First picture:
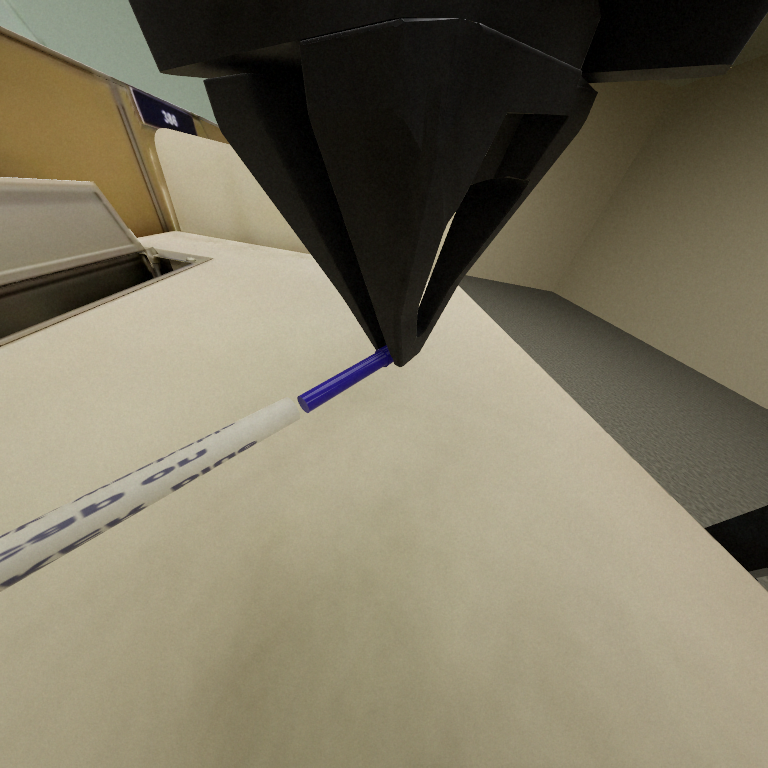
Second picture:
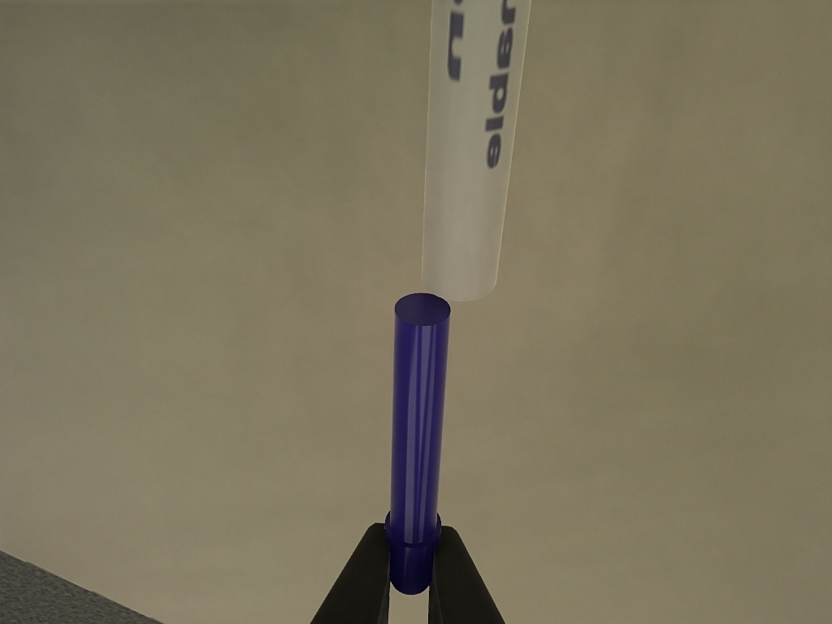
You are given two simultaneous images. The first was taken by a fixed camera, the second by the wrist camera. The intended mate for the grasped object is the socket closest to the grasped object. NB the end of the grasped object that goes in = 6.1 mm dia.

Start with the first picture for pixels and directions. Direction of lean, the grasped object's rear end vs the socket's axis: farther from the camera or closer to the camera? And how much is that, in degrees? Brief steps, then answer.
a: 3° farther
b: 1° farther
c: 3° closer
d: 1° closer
Leading end at (303, 404)
30 mm back along its center line: (370, 364)
If it were straight, that would be at (369, 368)
The difference has a component of 2.6 px closer to the camera
At about 1.68 px/mm, that's 2.6 / 1.68 = 1.5 mm
Its rear end leans asin(1.5 / 30) = 3° that way, so its leading end points farther from the camera
Final answer: c
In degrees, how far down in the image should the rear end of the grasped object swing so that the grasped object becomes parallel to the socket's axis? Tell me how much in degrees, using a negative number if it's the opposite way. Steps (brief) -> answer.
Leading end at (303, 404)
30 mm back along its center line: (370, 364)
If it were straight, that would be at (369, 368)
The difference has a component of 3.1 px up in the image
At about 2.6 px/mm, that's 3.1 / 2.6 = 1.2 mm
Its rear end leans asin(1.2 / 30) = 2° that way, so its leading end points down in the image
Final answer: 2
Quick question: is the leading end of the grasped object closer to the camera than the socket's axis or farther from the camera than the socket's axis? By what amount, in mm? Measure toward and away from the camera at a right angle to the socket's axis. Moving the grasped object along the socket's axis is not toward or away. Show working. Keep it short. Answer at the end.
The first picture: leading end at (303, 404), socket at (292, 408)
The second picture: leading end at (422, 308), socket at (458, 277)
Let g be the gap along the axis, d the offset away from the first picture's camera, and s the offset downward in the first picture
s ≈ 0.5 mm
In the first picture it looks 3.2 mm out along the axis: 0.94 g - 0.33 d = 3.2
In the second picture it looks -3.6 mm across the axis (right is positive): 0.6 d - 0.8 s = -3.6
Solving: g = 1.5 mm, d = -5.3 mm
Final answer: 5.3 mm closer
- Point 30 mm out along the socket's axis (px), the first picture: (359, 373)
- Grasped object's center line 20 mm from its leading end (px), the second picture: (416, 439)
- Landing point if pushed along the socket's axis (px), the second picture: (423, 297)
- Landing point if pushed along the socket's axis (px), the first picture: (298, 407)
